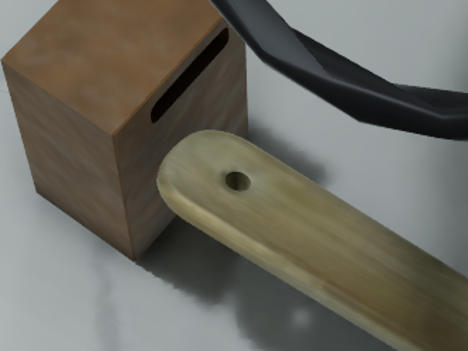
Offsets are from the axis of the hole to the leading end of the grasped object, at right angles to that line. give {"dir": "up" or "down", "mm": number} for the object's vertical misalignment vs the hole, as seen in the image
{"dir": "down", "mm": 17.7}
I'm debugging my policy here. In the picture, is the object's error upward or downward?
Downward
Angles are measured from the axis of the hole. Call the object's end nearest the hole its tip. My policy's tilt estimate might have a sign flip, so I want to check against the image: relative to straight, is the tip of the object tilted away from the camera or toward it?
The tip is tilted toward the camera.
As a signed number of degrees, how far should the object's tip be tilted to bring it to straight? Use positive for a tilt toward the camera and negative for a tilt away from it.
-5°
